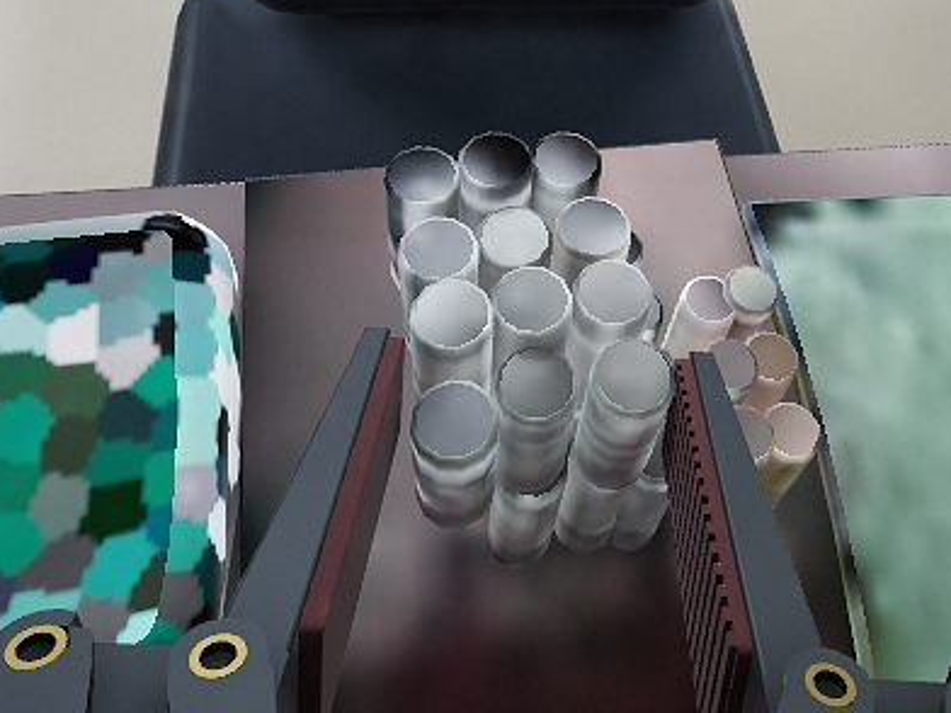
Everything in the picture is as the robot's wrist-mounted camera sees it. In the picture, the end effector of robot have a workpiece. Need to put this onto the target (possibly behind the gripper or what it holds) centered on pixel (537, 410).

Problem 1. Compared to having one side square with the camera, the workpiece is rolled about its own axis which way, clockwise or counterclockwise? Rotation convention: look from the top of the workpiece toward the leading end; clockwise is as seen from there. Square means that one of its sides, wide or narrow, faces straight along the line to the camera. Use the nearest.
Counterclockwise

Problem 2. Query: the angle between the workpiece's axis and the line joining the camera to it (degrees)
25.9

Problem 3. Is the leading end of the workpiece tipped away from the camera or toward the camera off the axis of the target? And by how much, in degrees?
0.6 degrees away

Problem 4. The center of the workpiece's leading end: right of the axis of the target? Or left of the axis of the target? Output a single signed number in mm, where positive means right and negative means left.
-7.7

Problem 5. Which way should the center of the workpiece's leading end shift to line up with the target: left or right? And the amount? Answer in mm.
7.7 mm right

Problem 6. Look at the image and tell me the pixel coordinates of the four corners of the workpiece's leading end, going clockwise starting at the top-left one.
[388, 245], [589, 219], [657, 490], [420, 536]

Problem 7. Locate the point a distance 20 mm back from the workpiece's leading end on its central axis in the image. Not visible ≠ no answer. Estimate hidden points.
[518, 319]

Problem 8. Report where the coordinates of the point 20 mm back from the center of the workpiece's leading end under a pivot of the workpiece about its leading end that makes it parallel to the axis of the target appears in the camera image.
[520, 318]

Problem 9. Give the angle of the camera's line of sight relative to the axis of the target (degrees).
24.0

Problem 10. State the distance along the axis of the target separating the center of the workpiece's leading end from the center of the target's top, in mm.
48.2

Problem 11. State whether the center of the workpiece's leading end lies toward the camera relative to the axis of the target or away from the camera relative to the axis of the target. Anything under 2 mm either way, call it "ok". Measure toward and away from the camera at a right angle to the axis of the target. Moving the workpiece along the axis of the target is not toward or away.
Toward

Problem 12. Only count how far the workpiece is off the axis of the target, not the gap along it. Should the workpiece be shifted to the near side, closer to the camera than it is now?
No

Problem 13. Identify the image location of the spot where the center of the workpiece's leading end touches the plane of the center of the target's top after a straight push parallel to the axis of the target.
[503, 442]

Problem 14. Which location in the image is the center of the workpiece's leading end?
[514, 360]

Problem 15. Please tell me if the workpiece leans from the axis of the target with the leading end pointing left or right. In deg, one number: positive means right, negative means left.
1.1

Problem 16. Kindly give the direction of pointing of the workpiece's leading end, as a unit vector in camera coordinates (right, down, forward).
[-0.12, 0.62, 0.77]
